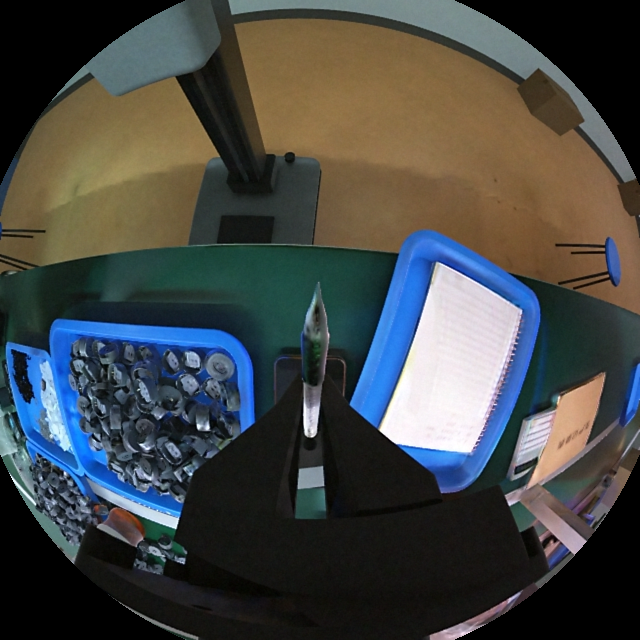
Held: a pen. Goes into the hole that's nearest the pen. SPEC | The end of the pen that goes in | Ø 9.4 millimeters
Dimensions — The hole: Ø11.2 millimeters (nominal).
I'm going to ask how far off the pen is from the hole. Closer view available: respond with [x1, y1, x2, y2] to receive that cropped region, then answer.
[250, 390, 350, 490]
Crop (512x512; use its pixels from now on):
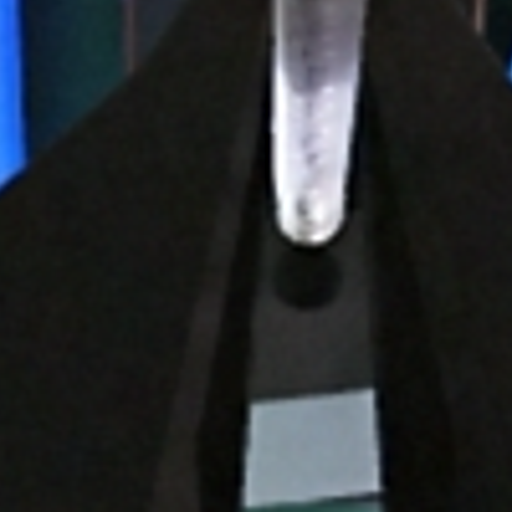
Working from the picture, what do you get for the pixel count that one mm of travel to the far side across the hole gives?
5.9
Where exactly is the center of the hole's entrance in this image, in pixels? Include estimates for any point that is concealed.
[306, 277]
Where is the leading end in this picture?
[308, 215]
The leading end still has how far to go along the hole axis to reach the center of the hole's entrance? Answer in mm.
11.2 mm
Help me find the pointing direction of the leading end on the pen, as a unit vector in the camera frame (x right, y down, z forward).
[-0.05, 0.69, 0.72]
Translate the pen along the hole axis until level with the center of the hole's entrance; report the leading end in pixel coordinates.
[307, 250]
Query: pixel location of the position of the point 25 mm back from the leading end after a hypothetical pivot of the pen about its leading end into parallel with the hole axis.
[314, 124]
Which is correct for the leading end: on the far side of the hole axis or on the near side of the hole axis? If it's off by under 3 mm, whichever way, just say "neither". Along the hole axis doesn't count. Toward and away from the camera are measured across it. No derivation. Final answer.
far side
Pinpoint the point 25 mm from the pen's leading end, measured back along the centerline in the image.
[312, 158]
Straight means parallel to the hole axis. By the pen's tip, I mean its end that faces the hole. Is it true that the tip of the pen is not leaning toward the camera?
Yes
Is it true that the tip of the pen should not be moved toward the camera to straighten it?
No
